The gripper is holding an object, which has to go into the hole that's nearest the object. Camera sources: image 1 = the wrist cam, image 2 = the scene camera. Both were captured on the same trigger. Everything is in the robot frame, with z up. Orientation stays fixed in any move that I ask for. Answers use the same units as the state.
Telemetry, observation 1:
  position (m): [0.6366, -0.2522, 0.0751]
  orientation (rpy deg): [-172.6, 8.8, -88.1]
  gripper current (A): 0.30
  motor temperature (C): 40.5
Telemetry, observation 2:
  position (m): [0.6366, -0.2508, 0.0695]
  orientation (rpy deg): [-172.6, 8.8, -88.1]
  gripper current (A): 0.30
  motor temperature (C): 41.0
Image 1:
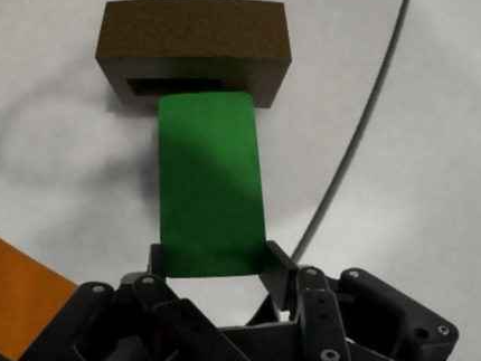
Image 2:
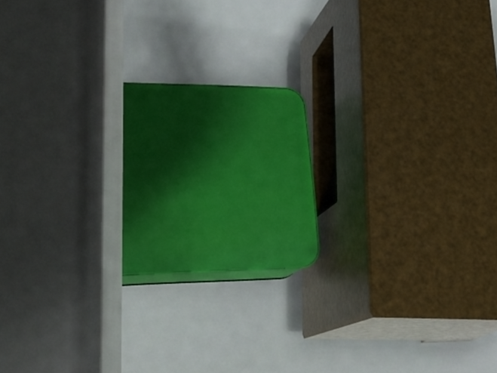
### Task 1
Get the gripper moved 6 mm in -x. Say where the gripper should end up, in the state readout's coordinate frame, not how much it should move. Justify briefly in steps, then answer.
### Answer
Now at [0.6366, -0.2508, 0.0695]
Move by [-0.0060, 0.0000, 0.0000]
x: 0.6366 - 0.0060 = 0.6306
y: -0.2508 + 0.0000 = -0.2508
z: 0.0695 + 0.0000 = 0.0695
=> [0.6306, -0.2508, 0.0695]
